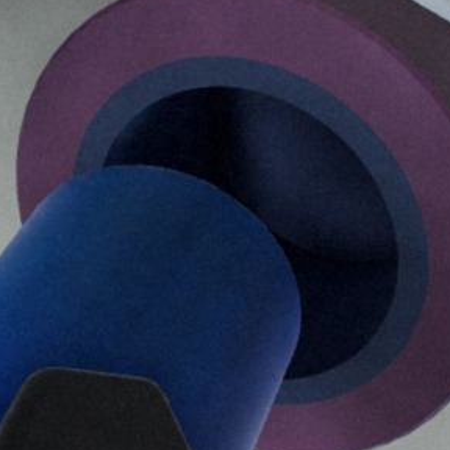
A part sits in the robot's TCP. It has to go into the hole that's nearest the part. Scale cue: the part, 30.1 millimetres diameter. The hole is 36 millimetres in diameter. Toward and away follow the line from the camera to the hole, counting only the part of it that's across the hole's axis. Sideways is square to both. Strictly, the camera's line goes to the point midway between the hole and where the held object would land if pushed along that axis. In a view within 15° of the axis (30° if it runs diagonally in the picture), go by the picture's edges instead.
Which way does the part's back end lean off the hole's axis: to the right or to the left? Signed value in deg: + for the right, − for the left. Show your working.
Leading end at x=157, y=293
10 mm back along its center line: x=127, y=348
If it were straight, that would be at x=112, y=340
The difference has a component of 15.9 px to the right
At about 10.42 px/mm, that's 15.9 / 10.42 = 1.5 mm
Its back end leans asin(1.5 / 10) = 9° that way, so its leading end points to the left
So: 9
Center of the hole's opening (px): x=241, y=240
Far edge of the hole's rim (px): x=155, y=330
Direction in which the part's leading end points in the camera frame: [0.27, -0.55, 0.79]
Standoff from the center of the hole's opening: 17.2 mm
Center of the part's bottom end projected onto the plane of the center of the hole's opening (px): x=225, y=223
